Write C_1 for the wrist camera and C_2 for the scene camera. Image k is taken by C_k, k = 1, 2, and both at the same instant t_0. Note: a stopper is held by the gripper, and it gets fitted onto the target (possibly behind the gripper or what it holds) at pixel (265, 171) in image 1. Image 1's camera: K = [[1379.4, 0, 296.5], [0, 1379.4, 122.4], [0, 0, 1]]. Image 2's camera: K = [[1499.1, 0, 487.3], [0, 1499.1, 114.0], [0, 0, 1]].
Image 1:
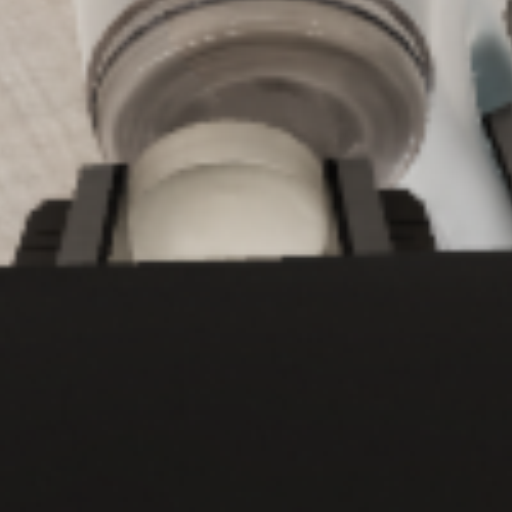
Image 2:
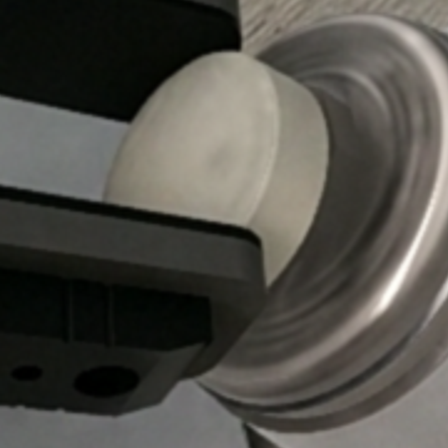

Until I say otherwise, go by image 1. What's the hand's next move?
Swing the stopper's back end 5° away from the camera, pivoting on its leading end. Shift the stopper 6.0 mm right. Then push it straight on.
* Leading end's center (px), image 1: (227, 193)
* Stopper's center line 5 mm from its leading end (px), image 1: (227, 217)
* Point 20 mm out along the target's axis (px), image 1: (271, 278)
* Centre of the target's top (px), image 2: (257, 167)
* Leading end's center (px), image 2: (235, 194)
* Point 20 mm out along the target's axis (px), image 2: (139, 95)
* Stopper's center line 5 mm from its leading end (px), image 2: (203, 179)
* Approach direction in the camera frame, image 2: [0.56, 0.43, 0.71]
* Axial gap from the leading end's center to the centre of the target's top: 4.2 mm
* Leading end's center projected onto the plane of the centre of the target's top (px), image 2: (259, 208)
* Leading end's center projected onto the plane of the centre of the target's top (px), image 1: (226, 172)
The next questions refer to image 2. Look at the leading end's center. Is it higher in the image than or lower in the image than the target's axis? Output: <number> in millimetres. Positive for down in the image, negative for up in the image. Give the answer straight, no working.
4.1
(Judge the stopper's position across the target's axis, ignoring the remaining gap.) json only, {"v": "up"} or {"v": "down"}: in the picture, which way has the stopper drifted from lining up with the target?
{"v": "down"}
